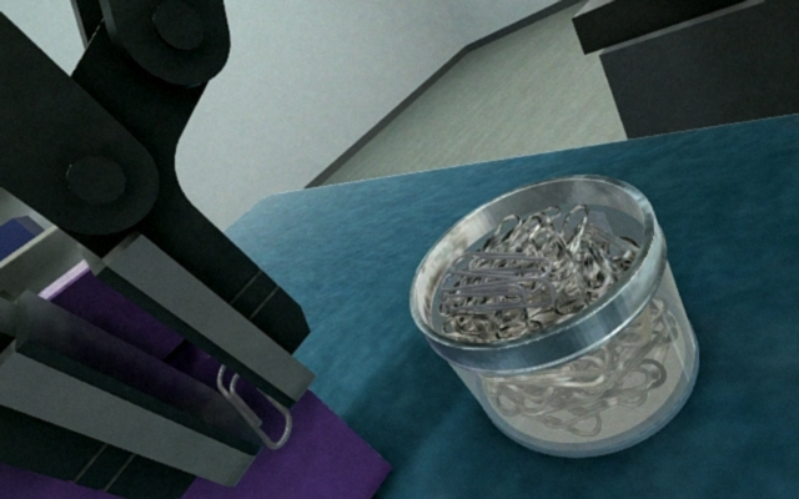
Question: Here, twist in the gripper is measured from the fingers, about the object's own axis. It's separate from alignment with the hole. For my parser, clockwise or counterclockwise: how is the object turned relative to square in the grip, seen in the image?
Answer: counterclockwise
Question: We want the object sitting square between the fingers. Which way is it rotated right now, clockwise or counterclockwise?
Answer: Right now it's rotated counterclockwise, by 15°.
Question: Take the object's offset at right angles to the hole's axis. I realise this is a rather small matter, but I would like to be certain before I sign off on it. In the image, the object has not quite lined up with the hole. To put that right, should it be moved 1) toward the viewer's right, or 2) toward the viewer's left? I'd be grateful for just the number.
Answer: 2
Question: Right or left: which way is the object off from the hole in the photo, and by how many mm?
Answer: Right, 6 mm
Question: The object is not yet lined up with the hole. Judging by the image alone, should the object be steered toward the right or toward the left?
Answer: Toward the left
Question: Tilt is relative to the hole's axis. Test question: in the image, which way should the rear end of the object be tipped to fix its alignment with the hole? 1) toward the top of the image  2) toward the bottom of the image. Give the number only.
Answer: 1
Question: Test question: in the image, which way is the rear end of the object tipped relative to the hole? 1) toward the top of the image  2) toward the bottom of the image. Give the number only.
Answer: 2
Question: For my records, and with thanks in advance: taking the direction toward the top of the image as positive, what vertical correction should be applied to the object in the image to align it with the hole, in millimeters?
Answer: +3 mm
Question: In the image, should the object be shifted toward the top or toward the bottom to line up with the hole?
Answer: Toward the top
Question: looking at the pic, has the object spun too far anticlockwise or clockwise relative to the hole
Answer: anticlockwise
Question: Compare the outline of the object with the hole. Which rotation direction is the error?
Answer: Counterclockwise
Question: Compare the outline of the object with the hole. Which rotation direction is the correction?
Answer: Clockwise
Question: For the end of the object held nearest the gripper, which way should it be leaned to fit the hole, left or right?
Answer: left
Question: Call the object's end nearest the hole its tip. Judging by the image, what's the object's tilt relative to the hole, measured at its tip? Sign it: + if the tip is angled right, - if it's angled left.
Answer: -7°
